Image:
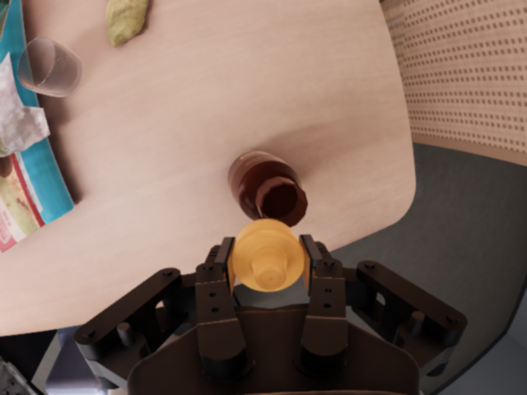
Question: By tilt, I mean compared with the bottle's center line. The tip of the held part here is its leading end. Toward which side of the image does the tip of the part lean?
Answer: Right

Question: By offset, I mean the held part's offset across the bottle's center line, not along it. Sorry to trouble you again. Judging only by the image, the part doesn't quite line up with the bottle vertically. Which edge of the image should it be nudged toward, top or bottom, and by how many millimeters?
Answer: Top, 17.0 mm

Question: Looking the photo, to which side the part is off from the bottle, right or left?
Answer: Left

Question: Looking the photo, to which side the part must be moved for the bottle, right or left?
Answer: Right
